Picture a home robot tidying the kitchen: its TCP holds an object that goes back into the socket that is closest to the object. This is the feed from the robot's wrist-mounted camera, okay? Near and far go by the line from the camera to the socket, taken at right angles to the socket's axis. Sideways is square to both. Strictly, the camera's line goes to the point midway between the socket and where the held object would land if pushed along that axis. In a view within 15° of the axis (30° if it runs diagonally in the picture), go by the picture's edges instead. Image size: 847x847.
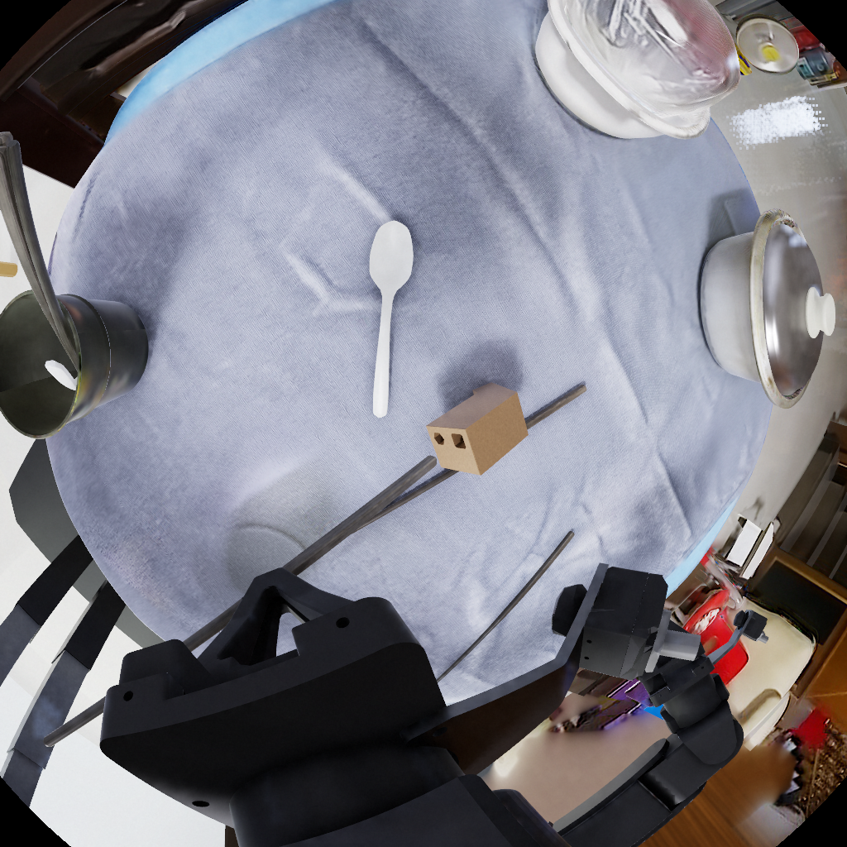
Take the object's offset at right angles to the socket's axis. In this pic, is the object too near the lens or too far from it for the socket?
Too near
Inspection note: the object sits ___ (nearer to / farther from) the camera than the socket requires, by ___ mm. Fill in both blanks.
Nearer to, 7 mm
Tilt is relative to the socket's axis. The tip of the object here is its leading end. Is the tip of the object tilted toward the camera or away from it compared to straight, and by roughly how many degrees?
Away from the camera, 12°
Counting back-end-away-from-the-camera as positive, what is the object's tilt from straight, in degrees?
-12 degrees
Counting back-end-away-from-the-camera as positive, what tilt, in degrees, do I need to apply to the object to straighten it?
12 degrees
